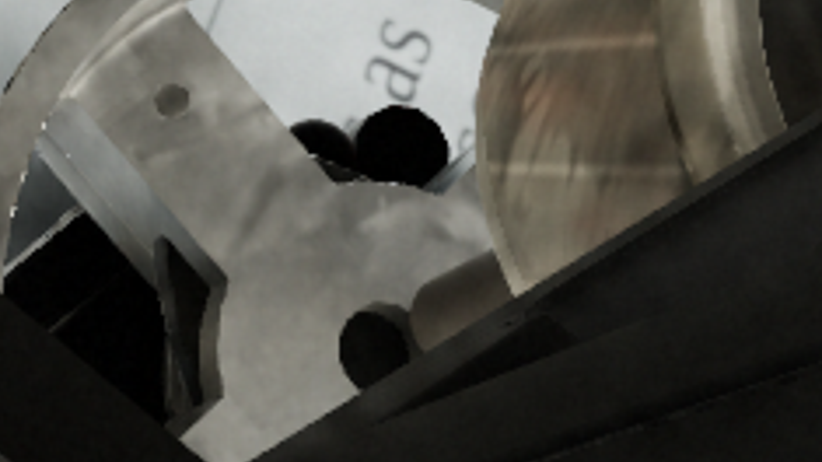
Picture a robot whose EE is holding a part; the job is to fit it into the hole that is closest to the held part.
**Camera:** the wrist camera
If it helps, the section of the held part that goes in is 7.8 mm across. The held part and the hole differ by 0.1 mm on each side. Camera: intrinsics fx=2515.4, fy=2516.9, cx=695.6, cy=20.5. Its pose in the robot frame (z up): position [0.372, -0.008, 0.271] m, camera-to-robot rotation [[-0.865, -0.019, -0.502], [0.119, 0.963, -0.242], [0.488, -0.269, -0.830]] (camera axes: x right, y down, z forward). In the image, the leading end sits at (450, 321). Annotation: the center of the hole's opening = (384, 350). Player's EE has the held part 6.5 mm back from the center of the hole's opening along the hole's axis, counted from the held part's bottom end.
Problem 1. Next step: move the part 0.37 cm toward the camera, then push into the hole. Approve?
Not yet. Tilt the part's back end 2 deg down in the image and 7 deg toward the camera, pivoting on its leading end. Then make that move, and guide it straight in.
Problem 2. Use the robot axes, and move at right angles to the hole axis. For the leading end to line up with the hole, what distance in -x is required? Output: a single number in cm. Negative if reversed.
-0.35
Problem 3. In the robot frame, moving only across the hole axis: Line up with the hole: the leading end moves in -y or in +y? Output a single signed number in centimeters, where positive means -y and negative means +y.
-0.13
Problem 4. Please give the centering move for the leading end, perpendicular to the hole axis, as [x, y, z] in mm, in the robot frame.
[3.5, 1.3, 0.0]
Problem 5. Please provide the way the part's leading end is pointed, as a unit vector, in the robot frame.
[0.11, 0.07, -0.99]
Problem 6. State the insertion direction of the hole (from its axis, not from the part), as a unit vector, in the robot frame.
[0.00, 0.00, -1.00]
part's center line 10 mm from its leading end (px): (511, 291)
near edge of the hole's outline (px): (343, 367)
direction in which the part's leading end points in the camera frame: [-0.57, 0.34, 0.75]
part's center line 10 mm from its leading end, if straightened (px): (500, 300)
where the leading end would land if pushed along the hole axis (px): (420, 333)
